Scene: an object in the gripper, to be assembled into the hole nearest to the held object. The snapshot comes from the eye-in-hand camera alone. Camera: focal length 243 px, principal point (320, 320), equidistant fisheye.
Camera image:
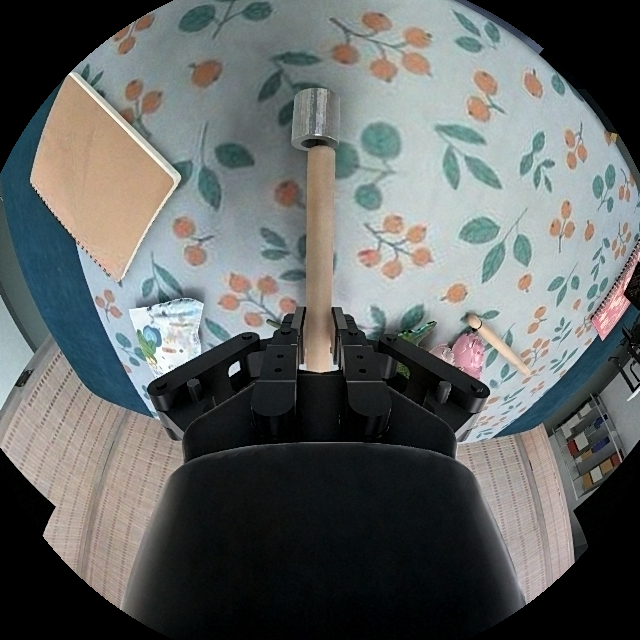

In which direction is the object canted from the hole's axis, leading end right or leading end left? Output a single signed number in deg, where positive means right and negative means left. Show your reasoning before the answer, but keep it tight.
Leading end at (321, 146)
50 mm back along its center line: (320, 226)
If it were straight, that would be at (318, 226)
The difference has a component of 1.6 px right
At about 1.71 px/mm, that's 1.6 / 1.71 = 0.9 mm
Its tail end leans asin(0.9 / 50) = 1° that way, so its leading end points left
Answer: -1

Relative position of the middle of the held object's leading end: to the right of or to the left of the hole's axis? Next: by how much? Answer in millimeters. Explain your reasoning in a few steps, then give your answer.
Leading end at (321, 146), hole at (315, 144)
Gap along the axis ≈ 1.8 mm
Pushed straight in, it lands at (321, 144)
Its miss has a component of 6.8 px right
Scale that way ≈ 1.7 px/mm
Offset = 6.8 / 1.7 = 4.0 mm
Answer: right, 4.0 mm

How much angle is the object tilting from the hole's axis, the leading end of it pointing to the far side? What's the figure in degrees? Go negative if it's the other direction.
-3
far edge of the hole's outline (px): (315, 148)
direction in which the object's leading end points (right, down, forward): [0.02, -0.93, -0.37]
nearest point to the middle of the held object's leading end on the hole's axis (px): (314, 146)
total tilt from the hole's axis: 3°
